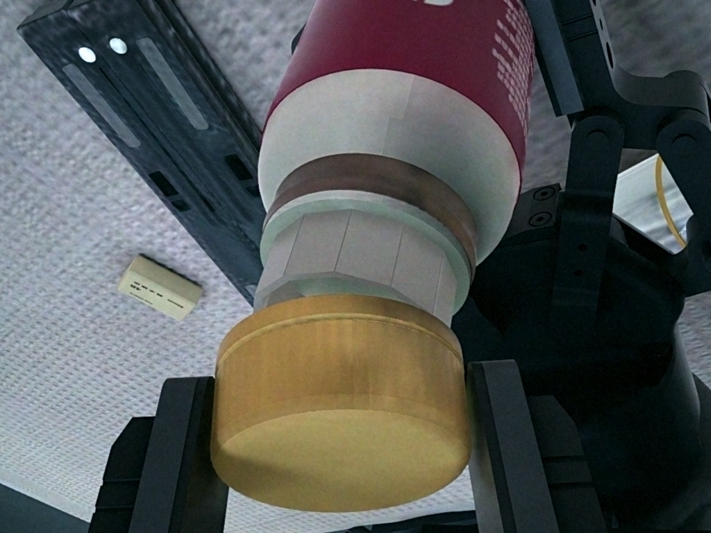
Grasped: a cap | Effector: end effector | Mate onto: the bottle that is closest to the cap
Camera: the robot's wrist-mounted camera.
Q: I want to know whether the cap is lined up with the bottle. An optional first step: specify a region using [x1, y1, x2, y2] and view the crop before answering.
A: [170, 90, 600, 520]
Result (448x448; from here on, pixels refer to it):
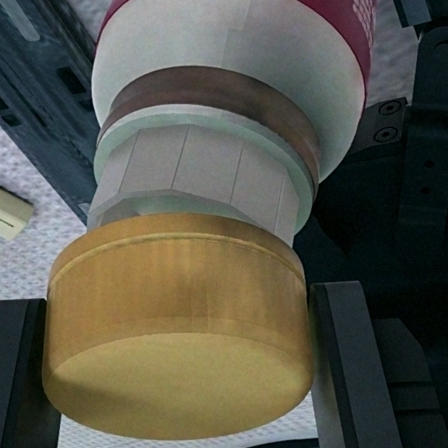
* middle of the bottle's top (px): [184, 254]
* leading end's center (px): [176, 285]
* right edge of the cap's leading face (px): [299, 291]
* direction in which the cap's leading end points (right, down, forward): [-0.03, -0.79, 0.61]
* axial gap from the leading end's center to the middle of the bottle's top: 0.0064 m
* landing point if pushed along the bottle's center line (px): [185, 252]

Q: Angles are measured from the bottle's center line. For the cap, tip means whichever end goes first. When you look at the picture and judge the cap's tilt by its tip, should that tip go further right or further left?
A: The tip should go further right.

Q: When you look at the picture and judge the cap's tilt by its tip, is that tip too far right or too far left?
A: The tip is too far left.

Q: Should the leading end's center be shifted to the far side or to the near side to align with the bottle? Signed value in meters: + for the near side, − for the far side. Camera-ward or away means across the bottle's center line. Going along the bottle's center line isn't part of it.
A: -0.0008
